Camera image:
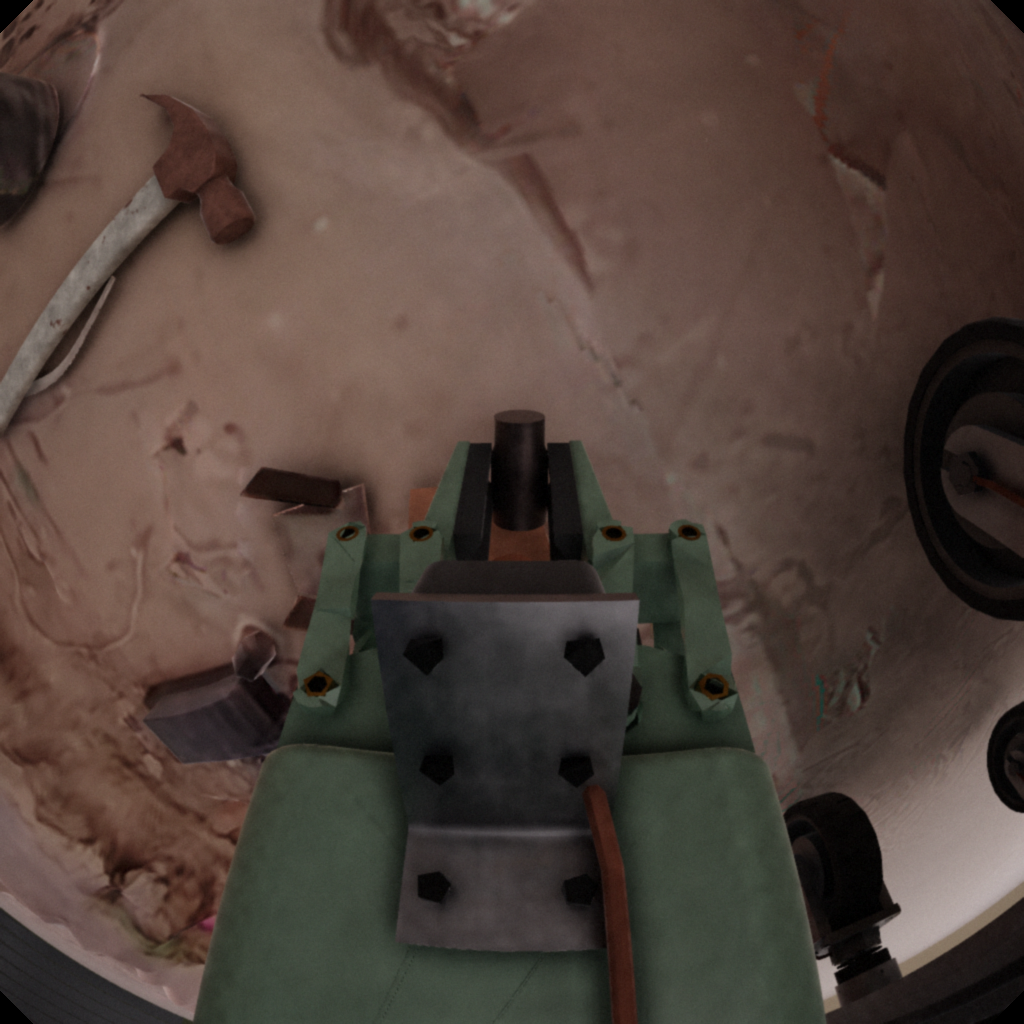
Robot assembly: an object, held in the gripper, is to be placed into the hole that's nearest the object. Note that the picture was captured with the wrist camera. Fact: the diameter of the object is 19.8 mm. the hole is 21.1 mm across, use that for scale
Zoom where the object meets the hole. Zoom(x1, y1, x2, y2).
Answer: zoom(350, 360, 650, 660)
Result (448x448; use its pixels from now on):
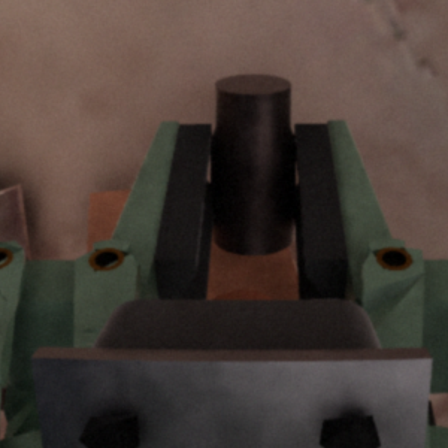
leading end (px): [253, 235]
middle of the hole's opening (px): [243, 316]
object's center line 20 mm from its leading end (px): [253, 159]
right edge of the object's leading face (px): [294, 235]
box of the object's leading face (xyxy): [212, 217, 294, 256]
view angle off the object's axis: 62 degrees
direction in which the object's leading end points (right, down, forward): [0.01, 0.89, 0.45]
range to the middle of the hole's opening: 19.1 cm
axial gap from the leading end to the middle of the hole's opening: 25.9 mm
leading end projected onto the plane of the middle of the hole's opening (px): [251, 312]

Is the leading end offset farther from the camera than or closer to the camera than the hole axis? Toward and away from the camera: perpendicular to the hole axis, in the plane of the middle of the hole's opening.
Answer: farther

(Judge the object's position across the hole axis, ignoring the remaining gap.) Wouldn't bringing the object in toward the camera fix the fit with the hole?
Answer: Yes

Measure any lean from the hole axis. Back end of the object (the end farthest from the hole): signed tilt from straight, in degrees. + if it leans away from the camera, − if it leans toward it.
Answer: 11°

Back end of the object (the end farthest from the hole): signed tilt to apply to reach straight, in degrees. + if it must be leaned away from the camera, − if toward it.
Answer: -11°

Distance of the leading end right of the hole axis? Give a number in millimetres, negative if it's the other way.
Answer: +2.1
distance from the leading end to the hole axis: 2.8 mm
